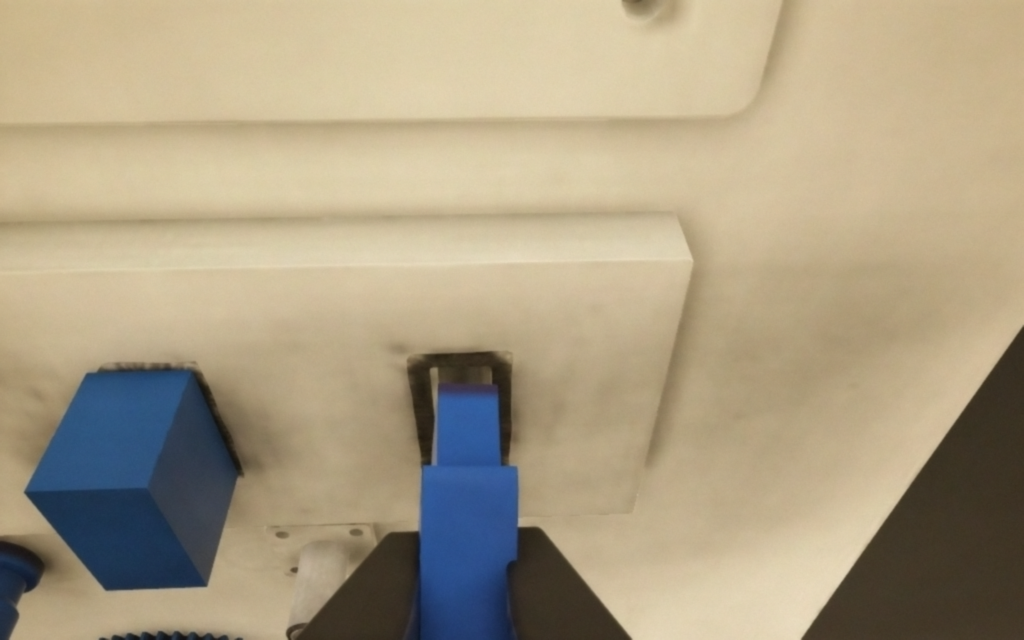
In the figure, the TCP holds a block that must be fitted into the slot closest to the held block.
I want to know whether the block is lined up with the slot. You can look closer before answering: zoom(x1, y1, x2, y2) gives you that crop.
zoom(180, 160, 660, 640)
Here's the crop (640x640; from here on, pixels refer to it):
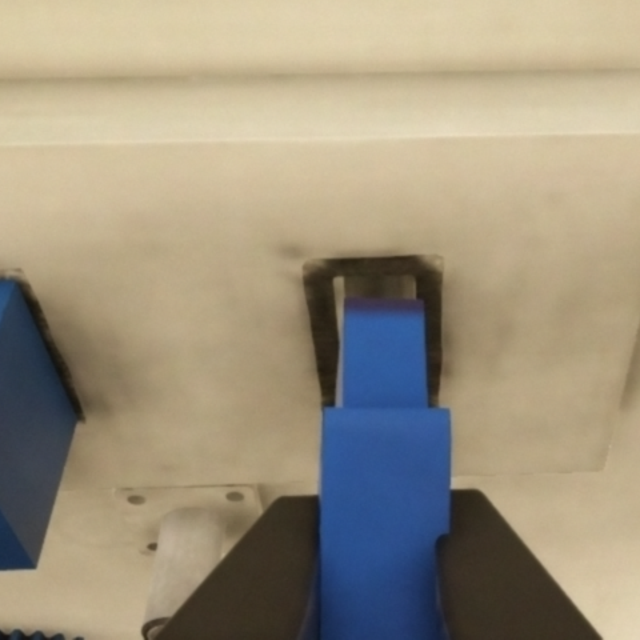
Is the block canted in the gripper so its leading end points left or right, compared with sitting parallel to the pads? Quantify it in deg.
0 degrees
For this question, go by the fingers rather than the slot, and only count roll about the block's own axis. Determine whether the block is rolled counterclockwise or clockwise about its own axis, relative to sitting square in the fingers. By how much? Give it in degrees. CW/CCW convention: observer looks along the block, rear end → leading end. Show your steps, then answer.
Across its leading end, its midline runs from [339, 348] to [412, 349]
Square in the fingers, that would run from [339, 350] to [412, 348]
So it's rolled about 6° clockwise
=> 6 degrees clockwise
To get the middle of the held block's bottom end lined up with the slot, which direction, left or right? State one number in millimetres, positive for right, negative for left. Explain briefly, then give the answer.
Leading end at [375, 349], slot at [377, 344]
Gap along the axis ≈ 4.2 mm
Pushed straight in, it lands at [376, 312]
Its miss has a component of 1.6 px left
Scale that way ≈ 10.73 px/mm
Offset = 1.6 / 10.73 = 0.1 mm
=> +0.1
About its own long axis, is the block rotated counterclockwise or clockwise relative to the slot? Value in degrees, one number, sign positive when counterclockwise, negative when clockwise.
-6
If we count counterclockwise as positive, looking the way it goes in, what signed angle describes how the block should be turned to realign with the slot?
6°
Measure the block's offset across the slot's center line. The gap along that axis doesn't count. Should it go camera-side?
No.
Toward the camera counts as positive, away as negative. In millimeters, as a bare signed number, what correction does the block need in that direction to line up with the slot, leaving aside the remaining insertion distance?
-4.7
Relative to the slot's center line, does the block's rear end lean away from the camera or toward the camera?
away
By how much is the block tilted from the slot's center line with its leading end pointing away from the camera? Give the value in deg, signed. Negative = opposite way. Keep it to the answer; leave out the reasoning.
-12
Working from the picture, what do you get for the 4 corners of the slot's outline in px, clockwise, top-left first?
[330, 276], [416, 274], [417, 403], [344, 405]
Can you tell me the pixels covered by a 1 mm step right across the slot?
10.5
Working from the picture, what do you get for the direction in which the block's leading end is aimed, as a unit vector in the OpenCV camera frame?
[-0.05, -0.83, 0.56]
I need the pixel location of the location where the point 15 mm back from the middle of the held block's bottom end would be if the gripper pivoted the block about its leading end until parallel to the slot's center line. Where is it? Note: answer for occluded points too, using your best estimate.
[374, 503]
